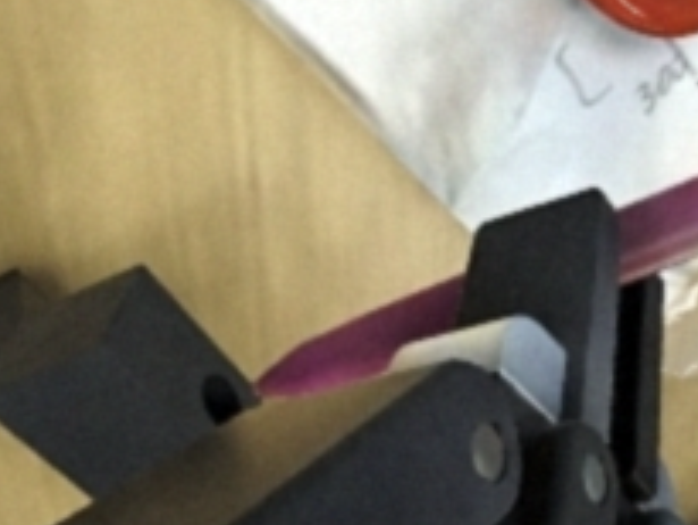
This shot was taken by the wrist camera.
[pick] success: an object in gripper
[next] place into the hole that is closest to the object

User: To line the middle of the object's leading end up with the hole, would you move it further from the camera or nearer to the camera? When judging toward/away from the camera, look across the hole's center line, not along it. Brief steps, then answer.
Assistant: Leading end at [256, 389], hole at [222, 402]
Gap along the axis ≈ 12.6 mm
Pushed straight in, it lands at [198, 412]
Its miss has a component of 25.7 px nearer to the camera
Scale that way ≈ 3.13 px/mm
Offset = 25.7 / 3.13 = 8.2 mm
So: Further
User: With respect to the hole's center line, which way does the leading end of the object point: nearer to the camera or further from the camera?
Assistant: Further
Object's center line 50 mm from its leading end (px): [489, 299]
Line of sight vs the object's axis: 48 degrees
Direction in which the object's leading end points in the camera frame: [-0.85, 0.35, 0.40]
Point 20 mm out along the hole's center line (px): [311, 368]
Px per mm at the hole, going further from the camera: 3.0
